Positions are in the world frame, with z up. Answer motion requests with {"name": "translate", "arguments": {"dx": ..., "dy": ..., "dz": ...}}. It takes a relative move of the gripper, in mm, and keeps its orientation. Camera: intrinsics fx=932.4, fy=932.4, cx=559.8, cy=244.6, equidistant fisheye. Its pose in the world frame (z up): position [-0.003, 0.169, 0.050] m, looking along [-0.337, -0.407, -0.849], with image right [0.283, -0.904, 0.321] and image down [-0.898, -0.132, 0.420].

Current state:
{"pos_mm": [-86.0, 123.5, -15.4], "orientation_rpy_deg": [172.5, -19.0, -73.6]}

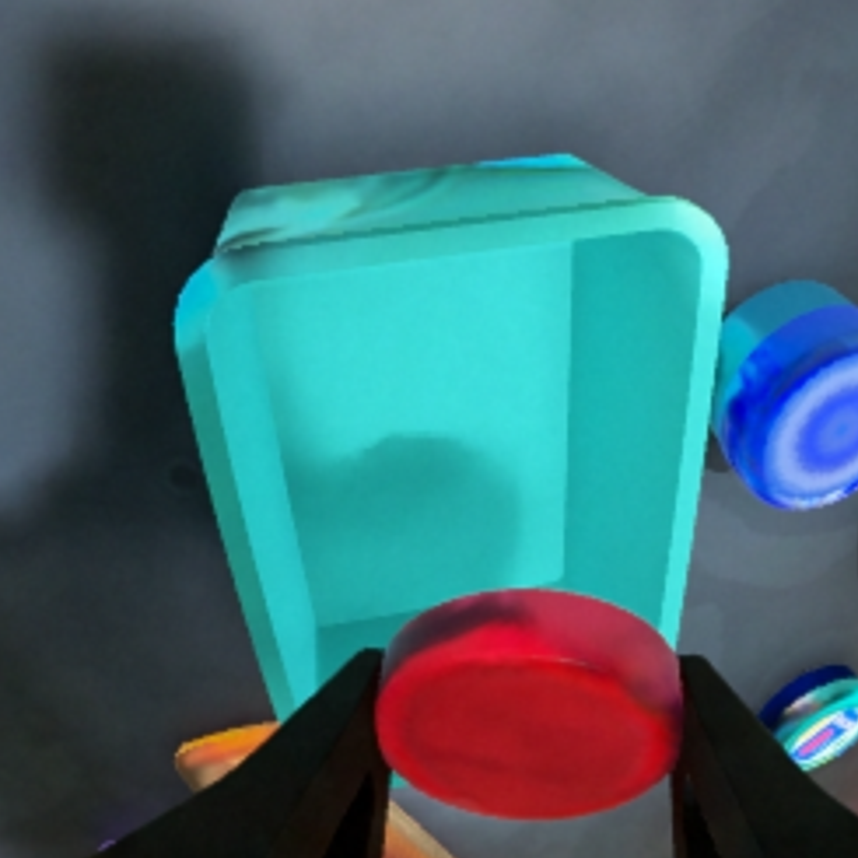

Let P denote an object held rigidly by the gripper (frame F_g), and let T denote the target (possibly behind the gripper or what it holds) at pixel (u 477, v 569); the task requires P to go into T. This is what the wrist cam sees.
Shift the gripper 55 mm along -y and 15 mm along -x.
{"name": "translate", "arguments": {"dx": -15.0, "dy": -55.0, "dz": 0.0}}

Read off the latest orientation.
[172.5, -19.0, -73.6]

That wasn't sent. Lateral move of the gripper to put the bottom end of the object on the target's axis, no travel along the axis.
{"name": "translate", "arguments": {"dx": -6.0, "dy": -2.2, "dz": 0.0}}
